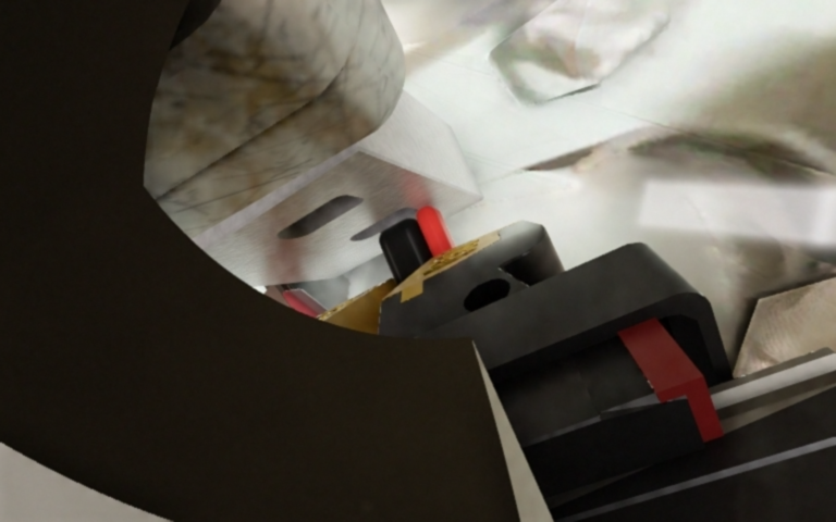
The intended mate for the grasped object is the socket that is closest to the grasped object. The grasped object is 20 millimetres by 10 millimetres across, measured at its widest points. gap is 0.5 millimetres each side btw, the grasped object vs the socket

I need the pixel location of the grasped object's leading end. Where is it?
(406, 219)
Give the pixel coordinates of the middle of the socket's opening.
(382, 225)
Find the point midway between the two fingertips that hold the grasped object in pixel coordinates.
(425, 284)
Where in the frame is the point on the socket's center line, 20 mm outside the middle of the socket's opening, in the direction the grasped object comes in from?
(409, 289)
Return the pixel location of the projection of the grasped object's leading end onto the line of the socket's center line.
(382, 225)
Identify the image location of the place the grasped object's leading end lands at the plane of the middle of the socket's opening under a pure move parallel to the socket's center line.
(406, 218)
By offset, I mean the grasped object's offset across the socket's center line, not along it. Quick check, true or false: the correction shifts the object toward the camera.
True
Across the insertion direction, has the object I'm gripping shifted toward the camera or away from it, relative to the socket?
It has shifted away from the camera.
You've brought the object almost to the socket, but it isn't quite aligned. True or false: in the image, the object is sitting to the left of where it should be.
False
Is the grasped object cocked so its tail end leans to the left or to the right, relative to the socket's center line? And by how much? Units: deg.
Right, 0.2°
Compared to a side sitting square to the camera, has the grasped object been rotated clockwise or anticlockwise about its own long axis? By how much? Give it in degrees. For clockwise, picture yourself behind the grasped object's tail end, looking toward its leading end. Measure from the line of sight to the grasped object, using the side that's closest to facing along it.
Anticlockwise, 17.6°
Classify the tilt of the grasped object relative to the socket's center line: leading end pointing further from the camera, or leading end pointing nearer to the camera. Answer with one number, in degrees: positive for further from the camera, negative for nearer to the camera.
0.6
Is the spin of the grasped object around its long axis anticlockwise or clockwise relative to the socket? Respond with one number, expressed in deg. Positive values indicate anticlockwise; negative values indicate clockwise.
-3.9
